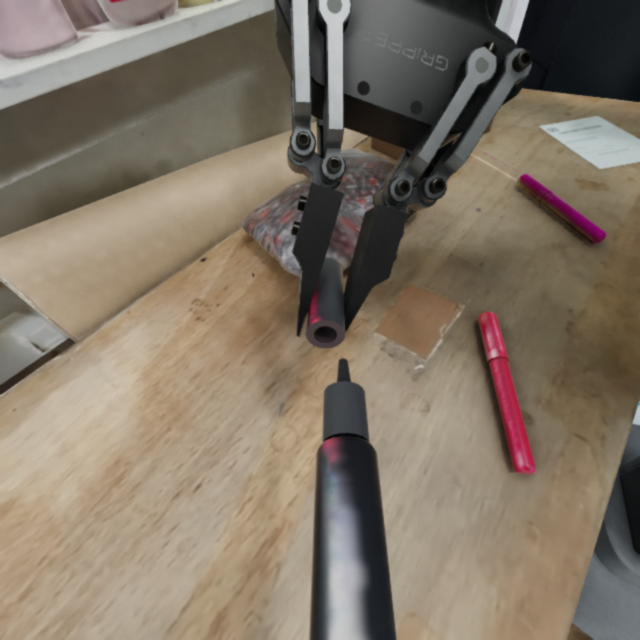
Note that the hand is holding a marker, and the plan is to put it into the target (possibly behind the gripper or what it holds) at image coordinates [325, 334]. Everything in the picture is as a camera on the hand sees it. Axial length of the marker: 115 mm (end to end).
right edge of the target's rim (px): (337, 334)
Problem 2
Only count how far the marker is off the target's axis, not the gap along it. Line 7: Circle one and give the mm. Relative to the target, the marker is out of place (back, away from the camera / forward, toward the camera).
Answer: Forward, toward the camera, 10.4 mm
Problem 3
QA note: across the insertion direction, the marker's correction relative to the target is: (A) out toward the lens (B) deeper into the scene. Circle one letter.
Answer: B
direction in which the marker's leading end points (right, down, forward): [0.03, -0.66, 0.75]
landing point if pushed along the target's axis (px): (341, 314)
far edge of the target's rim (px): (325, 343)
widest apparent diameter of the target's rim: 23 px
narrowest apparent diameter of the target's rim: 17 px
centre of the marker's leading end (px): (343, 360)
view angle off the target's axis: 44°
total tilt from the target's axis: 0°
